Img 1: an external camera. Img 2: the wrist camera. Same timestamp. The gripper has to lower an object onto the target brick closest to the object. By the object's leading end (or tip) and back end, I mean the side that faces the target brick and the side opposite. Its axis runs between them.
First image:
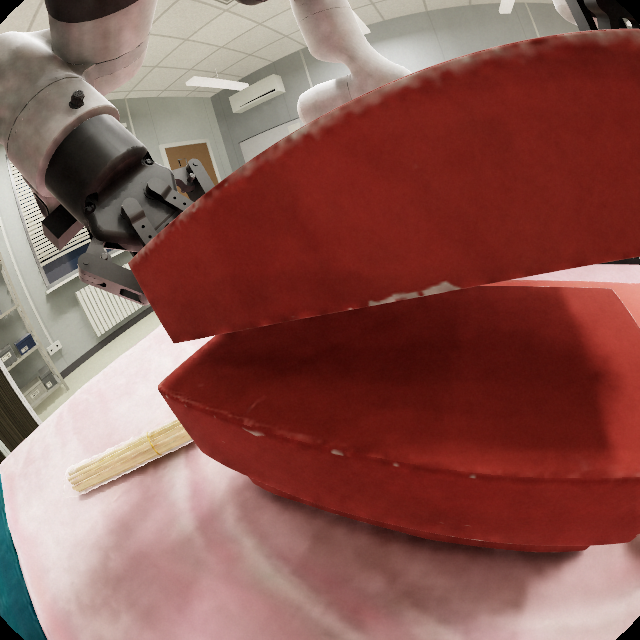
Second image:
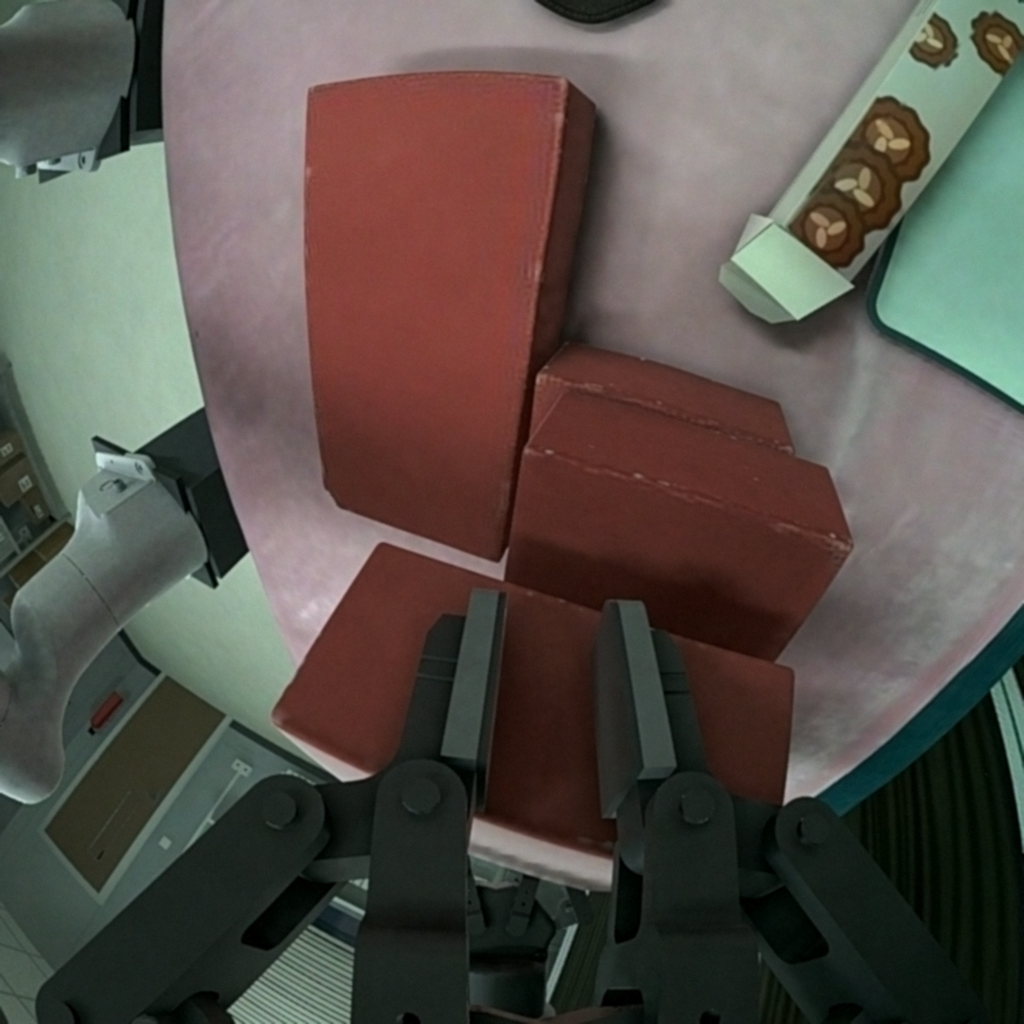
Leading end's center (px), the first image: (397, 250)
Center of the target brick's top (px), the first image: (397, 340)
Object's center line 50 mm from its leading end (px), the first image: (354, 146)
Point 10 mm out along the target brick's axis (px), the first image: (394, 321)
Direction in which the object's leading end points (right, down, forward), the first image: [0.41, 0.84, 0.35]
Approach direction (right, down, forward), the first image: [0.26, 0.86, 0.44]
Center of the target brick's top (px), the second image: (608, 696)
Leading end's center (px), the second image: (545, 744)
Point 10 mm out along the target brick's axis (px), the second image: (603, 713)
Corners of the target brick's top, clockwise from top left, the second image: (510, 443), (858, 546), (649, 808), (478, 754)
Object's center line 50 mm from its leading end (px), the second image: (507, 849)
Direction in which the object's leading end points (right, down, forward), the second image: [0.33, -0.69, 0.64]
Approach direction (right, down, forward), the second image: [0.33, -0.56, 0.76]
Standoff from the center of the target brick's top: 34.9 mm
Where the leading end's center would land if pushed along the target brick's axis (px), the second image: (566, 683)
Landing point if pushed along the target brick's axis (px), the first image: (408, 317)

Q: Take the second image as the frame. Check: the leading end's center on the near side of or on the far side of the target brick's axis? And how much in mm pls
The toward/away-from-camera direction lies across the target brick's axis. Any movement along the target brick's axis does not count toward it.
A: Near side, 1.2 mm

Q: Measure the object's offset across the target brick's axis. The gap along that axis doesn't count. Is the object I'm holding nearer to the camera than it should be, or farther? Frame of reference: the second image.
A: It's nearer than it should be.

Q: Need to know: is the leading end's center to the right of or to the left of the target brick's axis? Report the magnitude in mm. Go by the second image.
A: Left, 20.9 mm

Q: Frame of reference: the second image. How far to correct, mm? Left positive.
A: -20.9 mm

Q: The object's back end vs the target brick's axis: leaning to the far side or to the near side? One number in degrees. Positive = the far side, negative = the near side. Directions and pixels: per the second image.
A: 10

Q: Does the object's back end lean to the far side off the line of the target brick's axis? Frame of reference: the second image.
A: Yes
